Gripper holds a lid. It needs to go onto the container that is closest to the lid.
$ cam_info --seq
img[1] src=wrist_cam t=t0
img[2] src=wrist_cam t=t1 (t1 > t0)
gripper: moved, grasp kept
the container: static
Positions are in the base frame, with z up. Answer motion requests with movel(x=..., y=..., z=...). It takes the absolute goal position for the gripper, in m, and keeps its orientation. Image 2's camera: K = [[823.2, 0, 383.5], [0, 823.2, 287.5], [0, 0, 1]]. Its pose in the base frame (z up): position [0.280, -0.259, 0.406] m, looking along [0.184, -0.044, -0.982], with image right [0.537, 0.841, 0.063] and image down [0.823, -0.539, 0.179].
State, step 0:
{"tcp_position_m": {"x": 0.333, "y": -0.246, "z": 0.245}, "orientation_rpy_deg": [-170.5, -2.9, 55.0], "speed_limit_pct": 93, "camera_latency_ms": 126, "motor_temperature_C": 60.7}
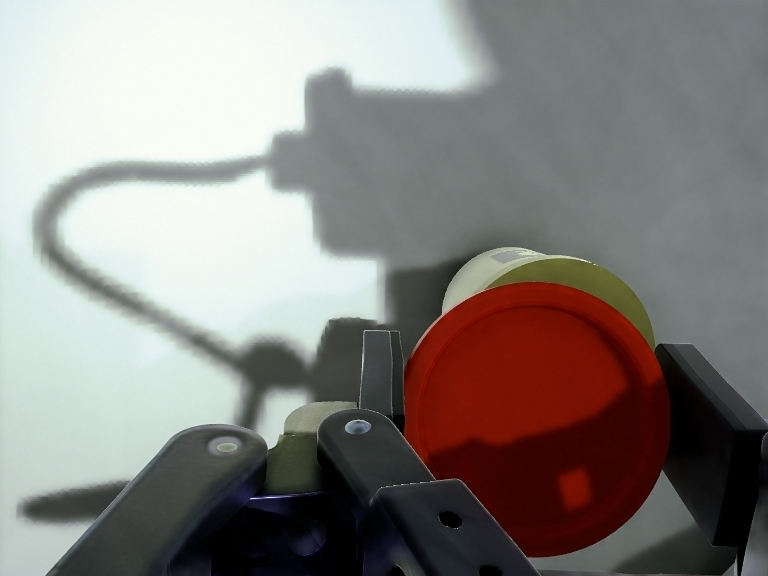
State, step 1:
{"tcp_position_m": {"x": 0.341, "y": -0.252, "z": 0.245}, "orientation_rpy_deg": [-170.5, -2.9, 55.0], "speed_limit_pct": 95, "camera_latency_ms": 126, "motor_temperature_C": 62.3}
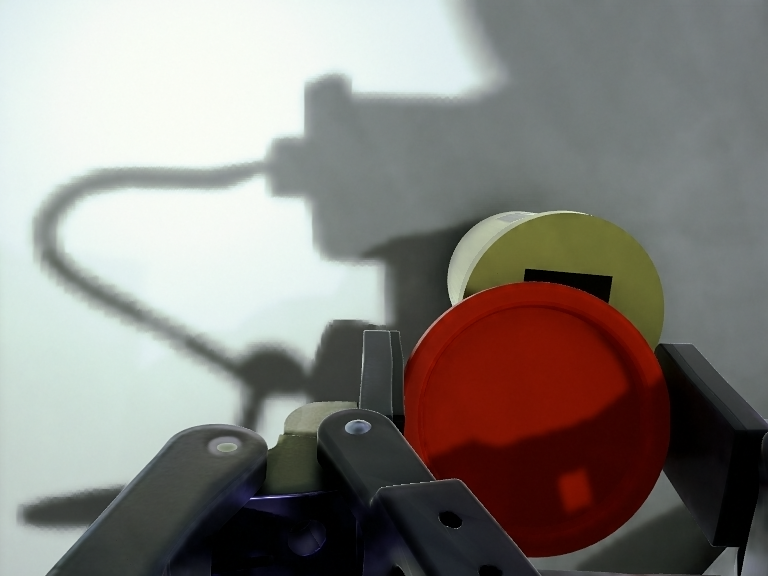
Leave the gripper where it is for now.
movel(x=0.341, y=-0.252, z=0.245)
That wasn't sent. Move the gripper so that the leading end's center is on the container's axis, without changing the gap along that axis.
movel(x=0.337, y=-0.233, z=0.245)
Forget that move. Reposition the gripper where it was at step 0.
movel(x=0.333, y=-0.246, z=0.245)
